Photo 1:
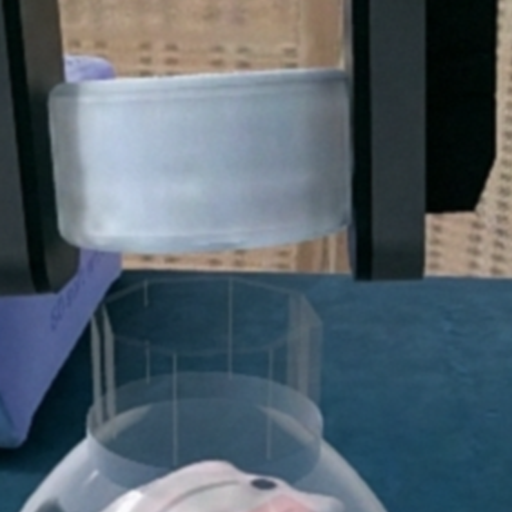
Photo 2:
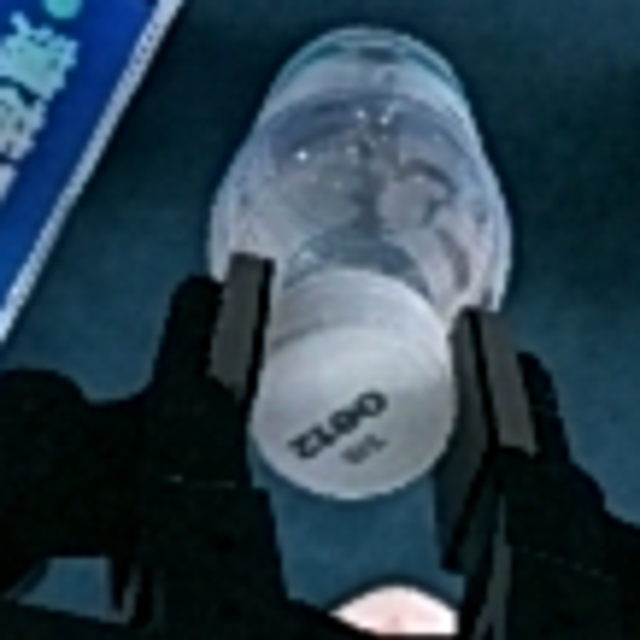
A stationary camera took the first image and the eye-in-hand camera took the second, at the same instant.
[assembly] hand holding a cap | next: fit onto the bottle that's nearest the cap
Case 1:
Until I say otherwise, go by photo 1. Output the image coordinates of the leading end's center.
(207,234)

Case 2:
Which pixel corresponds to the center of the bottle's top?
(204,313)

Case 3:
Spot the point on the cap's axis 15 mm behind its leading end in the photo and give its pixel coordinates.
(199,85)

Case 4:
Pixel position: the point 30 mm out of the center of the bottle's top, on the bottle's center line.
(205,21)

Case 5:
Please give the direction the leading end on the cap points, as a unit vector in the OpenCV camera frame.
[0.05, 0.96, 0.27]

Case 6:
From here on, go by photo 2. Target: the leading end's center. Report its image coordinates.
(349,354)

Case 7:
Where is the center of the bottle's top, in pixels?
(353,332)

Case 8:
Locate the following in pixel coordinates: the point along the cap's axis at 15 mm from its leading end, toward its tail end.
(349,411)

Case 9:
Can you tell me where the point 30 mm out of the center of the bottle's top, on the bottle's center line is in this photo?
(348,411)

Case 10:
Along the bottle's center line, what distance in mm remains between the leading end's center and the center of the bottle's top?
8.6 mm

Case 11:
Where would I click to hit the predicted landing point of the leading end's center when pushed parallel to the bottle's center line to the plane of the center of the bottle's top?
(351,333)

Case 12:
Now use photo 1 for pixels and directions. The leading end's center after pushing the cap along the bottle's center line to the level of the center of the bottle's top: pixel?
(207,312)

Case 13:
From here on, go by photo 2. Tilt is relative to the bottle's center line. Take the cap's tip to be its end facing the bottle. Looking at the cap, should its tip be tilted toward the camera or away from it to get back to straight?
away

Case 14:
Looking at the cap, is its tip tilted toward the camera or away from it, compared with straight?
toward

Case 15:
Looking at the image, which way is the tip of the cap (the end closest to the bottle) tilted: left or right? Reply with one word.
left

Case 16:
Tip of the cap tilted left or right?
Left

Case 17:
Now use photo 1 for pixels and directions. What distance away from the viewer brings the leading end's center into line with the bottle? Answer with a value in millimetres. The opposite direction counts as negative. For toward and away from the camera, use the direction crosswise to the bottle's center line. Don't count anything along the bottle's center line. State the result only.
-0.3

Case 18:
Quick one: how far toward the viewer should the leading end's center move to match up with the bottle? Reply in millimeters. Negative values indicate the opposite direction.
0.3
